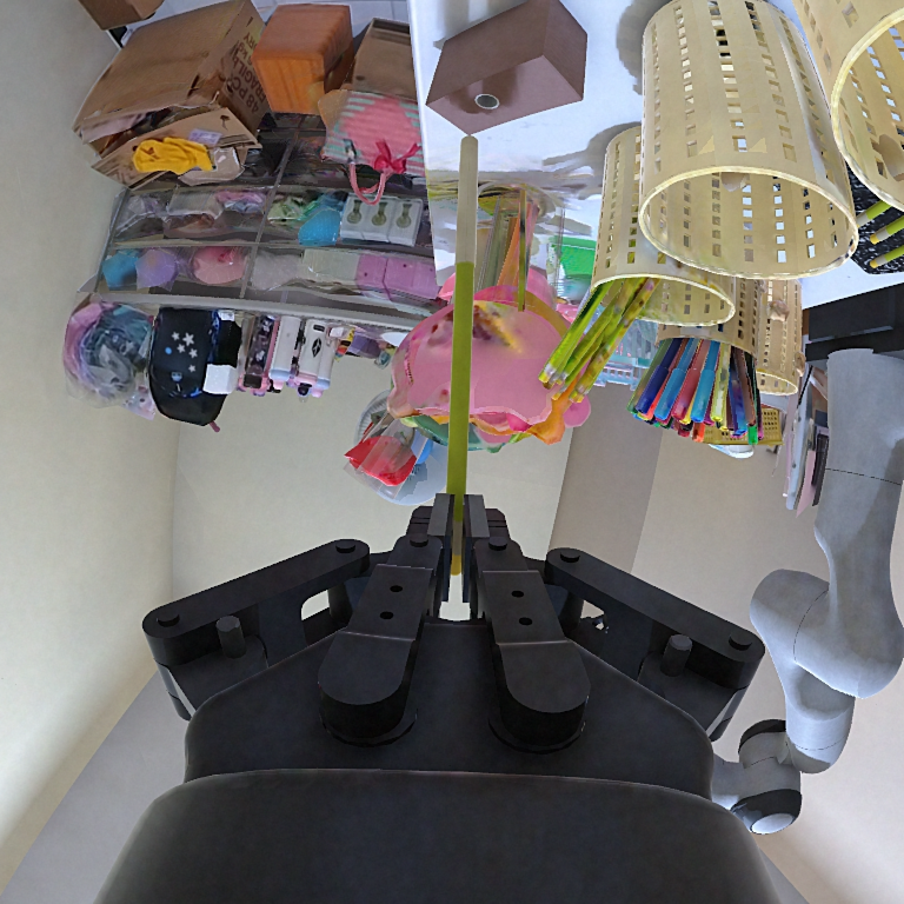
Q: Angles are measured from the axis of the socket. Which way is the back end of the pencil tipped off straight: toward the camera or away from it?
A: The back end is tipped toward the camera.

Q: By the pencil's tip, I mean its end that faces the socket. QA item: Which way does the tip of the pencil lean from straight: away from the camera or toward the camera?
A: The tip leans 5° away from the camera.

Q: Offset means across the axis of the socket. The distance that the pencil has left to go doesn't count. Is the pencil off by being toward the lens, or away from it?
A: Away from the lens, 6.4 mm.

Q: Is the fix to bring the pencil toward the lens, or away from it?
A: Toward the lens, 6.4 mm.

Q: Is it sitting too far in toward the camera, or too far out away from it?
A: Too far out away from it

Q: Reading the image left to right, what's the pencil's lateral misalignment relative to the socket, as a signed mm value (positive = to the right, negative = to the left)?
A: -3.7 mm

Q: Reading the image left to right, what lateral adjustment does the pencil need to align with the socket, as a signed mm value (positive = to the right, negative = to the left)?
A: +3.7 mm

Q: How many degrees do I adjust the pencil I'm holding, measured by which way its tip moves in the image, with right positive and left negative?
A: 7°

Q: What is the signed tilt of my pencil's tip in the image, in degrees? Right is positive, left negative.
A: -7°
